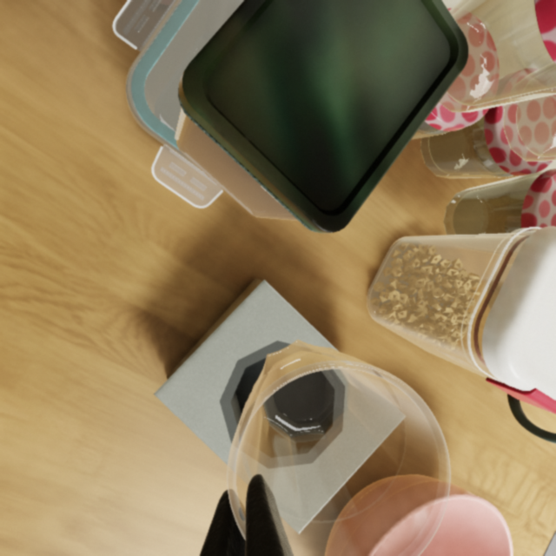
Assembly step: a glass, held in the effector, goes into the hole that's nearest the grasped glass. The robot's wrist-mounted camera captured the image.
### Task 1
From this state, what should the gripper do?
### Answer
Shift the glass 16.3 mm to the left and 7.9 mm away from the viewer. Then push it straight in.
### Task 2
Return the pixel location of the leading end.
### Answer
(302, 388)
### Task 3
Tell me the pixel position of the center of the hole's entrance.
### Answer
(283, 404)
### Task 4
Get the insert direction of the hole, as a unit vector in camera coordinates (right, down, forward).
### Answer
[-0.04, 0.04, 1.00]
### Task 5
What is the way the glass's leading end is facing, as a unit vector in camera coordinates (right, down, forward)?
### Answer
[-0.04, 0.04, 1.00]
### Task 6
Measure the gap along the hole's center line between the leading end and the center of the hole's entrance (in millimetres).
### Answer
2.0
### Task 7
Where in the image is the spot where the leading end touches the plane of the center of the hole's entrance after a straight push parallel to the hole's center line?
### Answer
(302, 387)
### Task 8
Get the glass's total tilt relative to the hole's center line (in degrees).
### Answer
0
